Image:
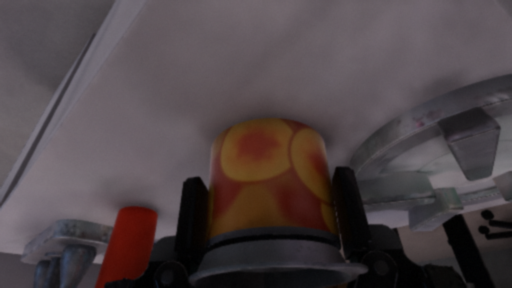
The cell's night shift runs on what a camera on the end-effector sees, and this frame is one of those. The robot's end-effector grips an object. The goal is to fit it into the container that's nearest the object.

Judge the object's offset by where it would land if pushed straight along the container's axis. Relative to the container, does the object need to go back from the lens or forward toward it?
Back from the lens, 12.0 mm.

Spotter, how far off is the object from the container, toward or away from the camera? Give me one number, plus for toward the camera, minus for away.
+12.0 mm

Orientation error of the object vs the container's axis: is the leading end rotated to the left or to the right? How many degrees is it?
1° left
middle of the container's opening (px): (272, 252)
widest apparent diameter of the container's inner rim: 132 px
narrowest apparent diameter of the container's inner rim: 30 px
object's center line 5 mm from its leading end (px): (272, 270)
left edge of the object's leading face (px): (204, 260)
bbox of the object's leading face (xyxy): [202, 238, 340, 270]
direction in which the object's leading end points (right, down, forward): [-0.03, -0.82, 0.57]
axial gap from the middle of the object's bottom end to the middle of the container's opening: 4.6 mm
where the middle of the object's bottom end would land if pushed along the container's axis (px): (270, 246)
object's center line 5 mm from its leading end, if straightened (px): (271, 270)
